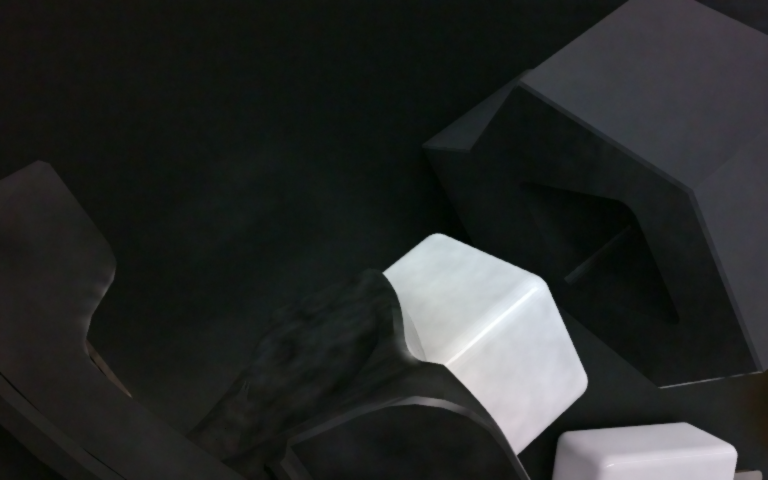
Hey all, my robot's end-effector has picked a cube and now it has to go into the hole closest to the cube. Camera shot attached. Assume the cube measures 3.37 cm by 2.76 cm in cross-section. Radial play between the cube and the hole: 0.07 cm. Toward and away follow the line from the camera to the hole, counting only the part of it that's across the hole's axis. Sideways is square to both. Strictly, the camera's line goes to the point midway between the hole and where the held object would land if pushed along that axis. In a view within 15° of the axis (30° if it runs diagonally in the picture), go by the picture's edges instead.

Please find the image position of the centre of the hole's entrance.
(594, 249)

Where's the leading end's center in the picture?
(513, 302)

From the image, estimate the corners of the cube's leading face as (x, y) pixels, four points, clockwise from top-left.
(437, 226), (548, 274), (596, 385), (486, 324)

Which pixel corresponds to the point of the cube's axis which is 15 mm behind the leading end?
(454, 353)

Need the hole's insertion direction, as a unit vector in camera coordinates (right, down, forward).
[0.77, -0.58, 0.26]

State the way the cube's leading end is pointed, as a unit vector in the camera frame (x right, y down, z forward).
[0.76, -0.59, 0.28]

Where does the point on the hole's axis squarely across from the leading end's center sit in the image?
(512, 316)

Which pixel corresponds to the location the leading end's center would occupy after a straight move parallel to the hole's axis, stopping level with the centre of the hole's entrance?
(597, 233)

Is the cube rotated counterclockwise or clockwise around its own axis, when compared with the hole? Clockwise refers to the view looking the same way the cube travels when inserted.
Clockwise

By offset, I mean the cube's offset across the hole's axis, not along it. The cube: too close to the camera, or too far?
Too close

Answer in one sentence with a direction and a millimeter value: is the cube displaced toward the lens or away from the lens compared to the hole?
It is displaced 5.6 mm toward the lens.

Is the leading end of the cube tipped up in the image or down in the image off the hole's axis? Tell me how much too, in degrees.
Up, 1°

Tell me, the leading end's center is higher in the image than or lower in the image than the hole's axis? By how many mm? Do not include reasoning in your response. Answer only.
Higher, 2.0 mm

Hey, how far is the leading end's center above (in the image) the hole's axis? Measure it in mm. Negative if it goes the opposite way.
2.0

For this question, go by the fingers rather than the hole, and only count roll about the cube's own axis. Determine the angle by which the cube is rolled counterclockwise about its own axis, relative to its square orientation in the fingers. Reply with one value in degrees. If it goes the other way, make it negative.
-7

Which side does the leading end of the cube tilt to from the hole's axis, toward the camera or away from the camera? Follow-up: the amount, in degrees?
Away, 1°
